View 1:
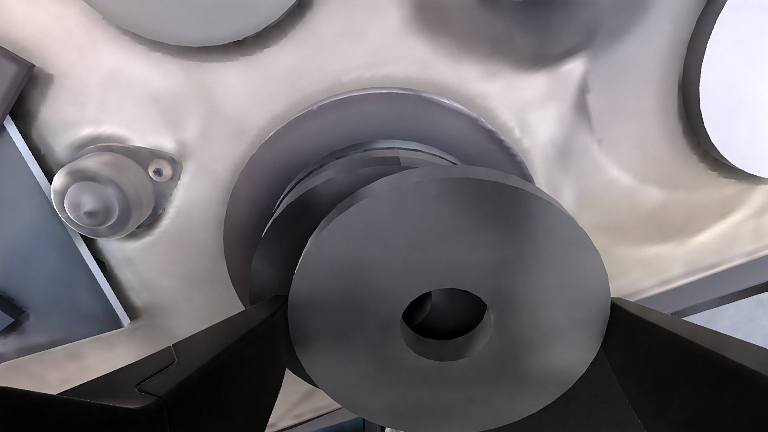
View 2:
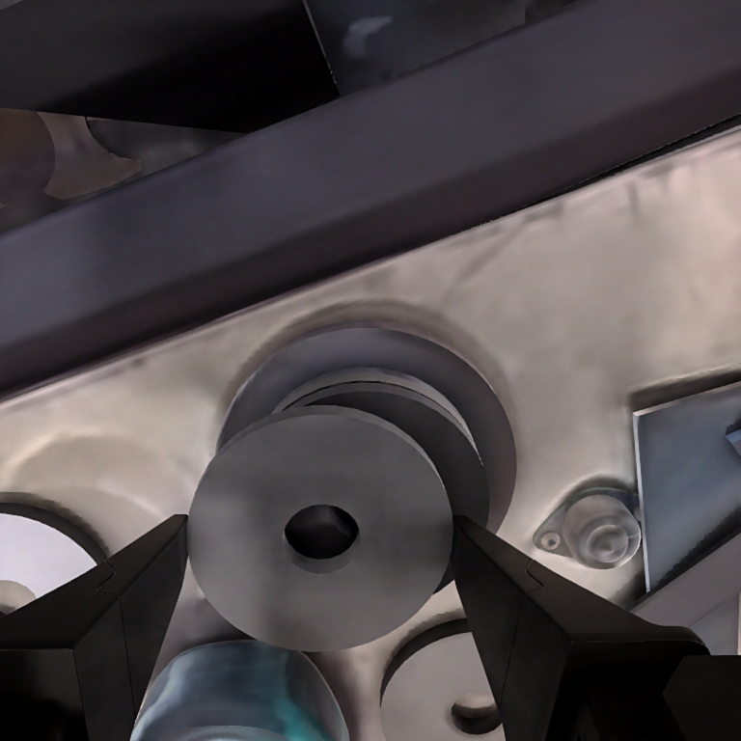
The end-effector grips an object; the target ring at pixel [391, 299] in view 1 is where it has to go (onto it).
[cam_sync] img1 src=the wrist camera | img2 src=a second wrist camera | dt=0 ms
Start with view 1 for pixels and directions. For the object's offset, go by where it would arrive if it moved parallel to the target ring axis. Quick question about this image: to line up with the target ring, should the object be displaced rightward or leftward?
It should be displaced leftward.

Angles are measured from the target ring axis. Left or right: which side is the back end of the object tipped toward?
Left
